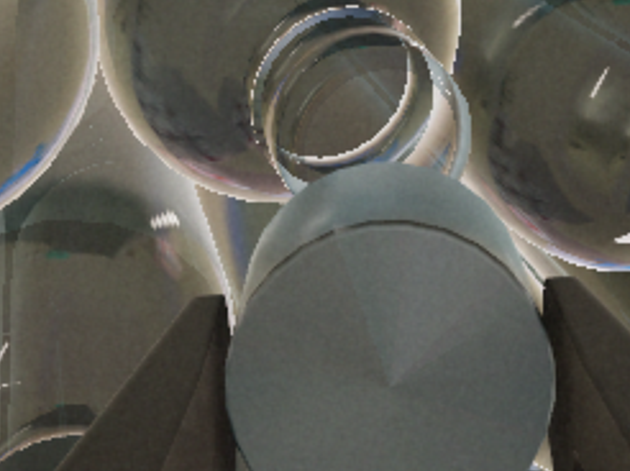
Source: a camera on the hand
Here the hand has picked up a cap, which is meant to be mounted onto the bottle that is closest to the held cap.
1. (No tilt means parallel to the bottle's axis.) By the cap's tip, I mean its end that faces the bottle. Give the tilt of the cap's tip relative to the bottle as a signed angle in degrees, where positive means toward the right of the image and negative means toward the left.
+16°
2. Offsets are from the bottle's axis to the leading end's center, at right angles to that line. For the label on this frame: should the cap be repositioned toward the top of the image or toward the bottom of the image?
Top
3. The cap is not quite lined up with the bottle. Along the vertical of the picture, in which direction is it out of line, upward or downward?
Downward
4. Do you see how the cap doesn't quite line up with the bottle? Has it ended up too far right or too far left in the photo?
It's ended up too far left.
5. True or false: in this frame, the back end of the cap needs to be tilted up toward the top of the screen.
False
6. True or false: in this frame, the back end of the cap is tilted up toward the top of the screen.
True
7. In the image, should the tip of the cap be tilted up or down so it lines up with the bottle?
up
